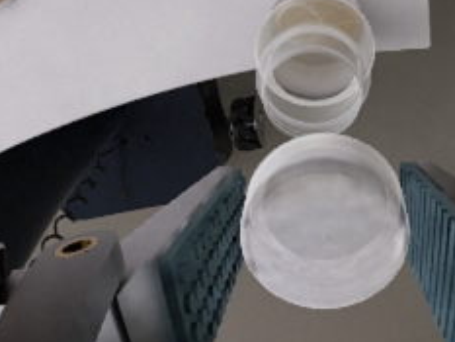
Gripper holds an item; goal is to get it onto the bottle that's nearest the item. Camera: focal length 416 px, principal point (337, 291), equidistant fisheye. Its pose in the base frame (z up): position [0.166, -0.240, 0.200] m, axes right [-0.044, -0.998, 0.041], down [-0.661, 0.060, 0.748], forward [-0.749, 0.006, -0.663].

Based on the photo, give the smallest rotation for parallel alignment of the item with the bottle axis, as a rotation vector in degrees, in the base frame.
[0, -12, 0]

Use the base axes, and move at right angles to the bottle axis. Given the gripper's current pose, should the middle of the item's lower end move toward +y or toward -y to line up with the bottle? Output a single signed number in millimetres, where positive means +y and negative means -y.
2.5

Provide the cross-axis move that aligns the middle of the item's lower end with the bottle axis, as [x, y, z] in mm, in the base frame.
[16.2, 2.5, 0.0]

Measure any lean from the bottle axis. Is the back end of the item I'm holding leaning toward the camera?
Yes.

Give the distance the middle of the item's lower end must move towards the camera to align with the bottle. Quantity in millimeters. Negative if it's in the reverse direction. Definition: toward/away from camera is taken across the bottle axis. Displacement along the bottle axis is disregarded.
16.0

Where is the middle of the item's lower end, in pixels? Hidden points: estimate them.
(324, 207)

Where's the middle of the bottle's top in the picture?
(312, 95)

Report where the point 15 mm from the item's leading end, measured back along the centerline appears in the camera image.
(324, 233)

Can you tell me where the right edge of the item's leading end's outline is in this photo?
(401, 208)

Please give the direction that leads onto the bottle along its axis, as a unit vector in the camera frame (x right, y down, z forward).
[-0.04, -0.75, 0.66]

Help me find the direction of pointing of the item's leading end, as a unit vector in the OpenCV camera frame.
[-0.03, -0.59, 0.80]

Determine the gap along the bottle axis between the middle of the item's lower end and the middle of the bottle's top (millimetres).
41.7 mm

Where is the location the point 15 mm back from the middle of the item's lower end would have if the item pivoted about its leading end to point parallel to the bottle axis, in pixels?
(325, 244)

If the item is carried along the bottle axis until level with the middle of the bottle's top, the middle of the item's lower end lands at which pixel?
(322, 137)
